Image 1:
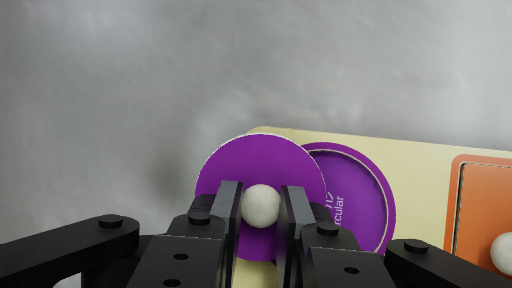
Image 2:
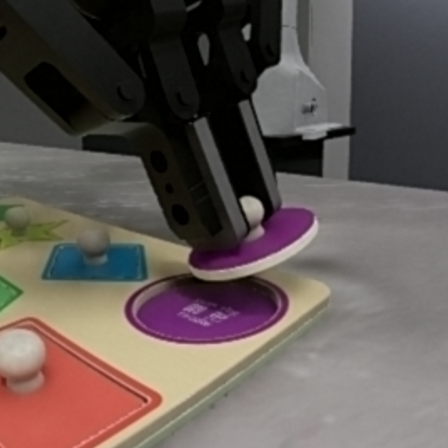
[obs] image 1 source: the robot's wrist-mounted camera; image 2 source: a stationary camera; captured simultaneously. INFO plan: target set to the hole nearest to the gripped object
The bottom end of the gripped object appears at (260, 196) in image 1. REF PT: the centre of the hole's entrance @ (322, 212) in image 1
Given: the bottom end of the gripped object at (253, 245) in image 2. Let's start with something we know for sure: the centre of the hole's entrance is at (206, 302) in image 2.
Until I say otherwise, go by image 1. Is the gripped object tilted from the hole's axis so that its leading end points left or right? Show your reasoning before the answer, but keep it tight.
Leading end at (260, 196)
10 mm back along its center line: (260, 205)
If it were straight, that would be at (254, 196)
The difference has a component of 6.1 px right
At about 3.2 px/mm, that's 6.1 / 3.2 = 1.9 mm
Its rear end leans asin(1.9 / 10) = 11° that way, so its leading end points left
Answer: Left
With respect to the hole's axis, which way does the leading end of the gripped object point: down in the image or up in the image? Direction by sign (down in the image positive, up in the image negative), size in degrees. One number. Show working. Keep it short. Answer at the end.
Leading end at (260, 196)
10 mm back along its center line: (260, 205)
If it were straight, that would be at (254, 196)
The difference has a component of 8.3 px down in the image
At about 3.28 px/mm, that's 8.3 / 3.28 = 2.5 mm
Its rear end leans asin(2.5 / 10) = 14° that way, so its leading end points up in the image
Answer: -14
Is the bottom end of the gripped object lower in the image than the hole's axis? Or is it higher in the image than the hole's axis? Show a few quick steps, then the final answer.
Leading end at (260, 196), hole at (322, 212)
Gap along the axis ≈ 13.0 mm
Pushed straight in, it lands at (267, 195)
Its miss has a component of 16.8 px up in the image
Scale that way ≈ 2.89 px/mm
Offset = 16.8 / 2.89 = 5.8 mm
Answer: Higher
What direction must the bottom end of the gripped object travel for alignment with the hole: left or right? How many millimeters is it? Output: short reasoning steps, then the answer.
Leading end at (260, 196), hole at (322, 212)
Gap along the axis ≈ 13.0 mm
Pushed straight in, it lands at (267, 195)
Its miss has a component of 54.9 px left
Scale that way ≈ 2.86 px/mm
Offset = 54.9 / 2.86 = 19.2 mm
Answer: 19.2 mm right
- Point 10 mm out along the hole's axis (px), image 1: (320, 214)
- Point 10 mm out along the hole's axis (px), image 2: (204, 271)
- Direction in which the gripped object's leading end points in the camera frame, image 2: [0.28, 0.92, 0.28]
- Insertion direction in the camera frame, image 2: [-0.02, 0.98, 0.20]
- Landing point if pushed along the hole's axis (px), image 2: (255, 283)
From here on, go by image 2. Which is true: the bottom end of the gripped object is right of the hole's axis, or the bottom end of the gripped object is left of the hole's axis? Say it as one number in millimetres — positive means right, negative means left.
15.4
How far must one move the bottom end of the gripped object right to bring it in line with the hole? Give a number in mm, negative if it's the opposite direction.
-15.4
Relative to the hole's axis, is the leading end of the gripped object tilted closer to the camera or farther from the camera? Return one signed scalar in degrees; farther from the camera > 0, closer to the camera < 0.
1
